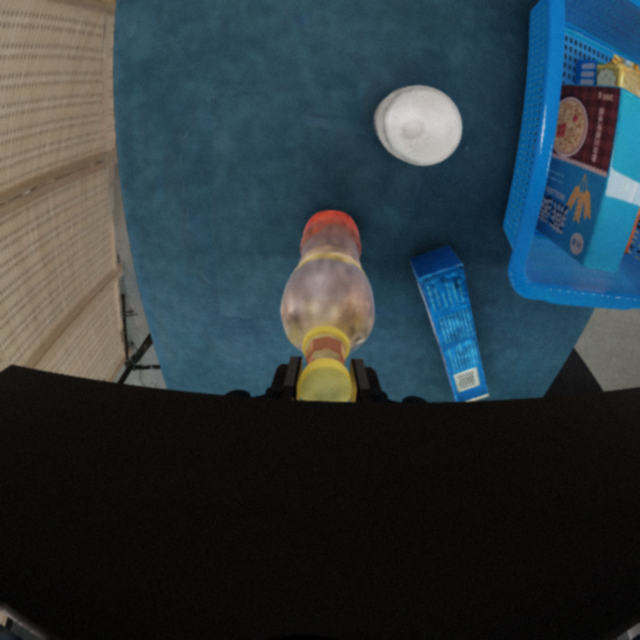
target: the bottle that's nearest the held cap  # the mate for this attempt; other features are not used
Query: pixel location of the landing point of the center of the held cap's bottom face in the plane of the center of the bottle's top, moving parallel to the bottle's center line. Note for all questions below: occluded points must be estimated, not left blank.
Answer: [326, 367]
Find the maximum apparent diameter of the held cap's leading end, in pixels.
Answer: 50 px
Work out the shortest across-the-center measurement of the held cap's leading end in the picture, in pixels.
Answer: 44 px
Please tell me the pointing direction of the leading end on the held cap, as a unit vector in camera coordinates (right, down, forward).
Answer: [0.00, -0.26, 0.96]
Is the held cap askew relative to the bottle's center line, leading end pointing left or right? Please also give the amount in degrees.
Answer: Left, 2°
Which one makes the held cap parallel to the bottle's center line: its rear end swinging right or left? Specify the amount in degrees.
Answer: Left, 2°
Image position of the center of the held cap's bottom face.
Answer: [325, 380]
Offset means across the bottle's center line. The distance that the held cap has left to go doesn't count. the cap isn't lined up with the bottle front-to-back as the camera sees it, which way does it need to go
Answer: forward, toward the camera
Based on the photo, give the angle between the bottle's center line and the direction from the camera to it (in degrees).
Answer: 43°
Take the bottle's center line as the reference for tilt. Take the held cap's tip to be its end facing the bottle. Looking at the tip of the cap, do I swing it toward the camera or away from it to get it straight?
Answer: Toward
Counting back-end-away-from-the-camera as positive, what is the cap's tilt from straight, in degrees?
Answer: -20 degrees
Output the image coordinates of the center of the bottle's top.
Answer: [325, 361]
